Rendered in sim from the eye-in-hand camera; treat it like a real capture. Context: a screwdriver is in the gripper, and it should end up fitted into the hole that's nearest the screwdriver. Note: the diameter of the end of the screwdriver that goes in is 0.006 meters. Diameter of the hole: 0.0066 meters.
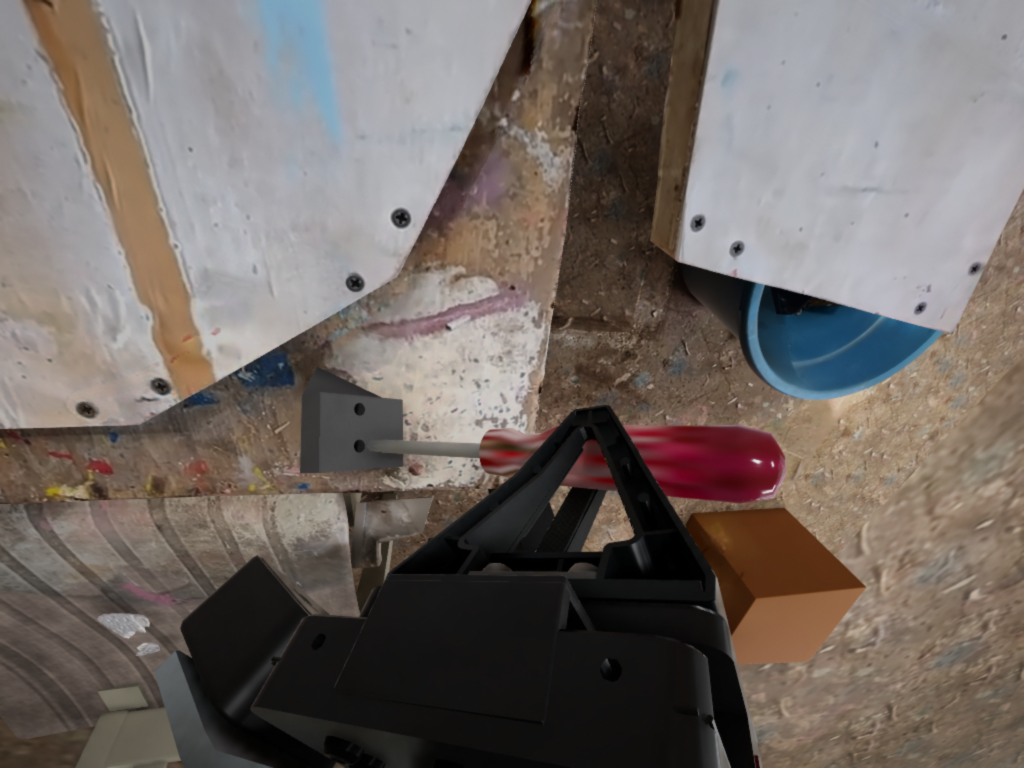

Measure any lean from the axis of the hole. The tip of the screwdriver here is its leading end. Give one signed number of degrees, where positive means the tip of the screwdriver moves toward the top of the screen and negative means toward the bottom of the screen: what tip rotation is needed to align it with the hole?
-4

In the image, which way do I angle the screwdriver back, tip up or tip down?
Tip down

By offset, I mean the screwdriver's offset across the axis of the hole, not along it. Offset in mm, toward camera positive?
4 mm

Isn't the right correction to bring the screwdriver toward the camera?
No
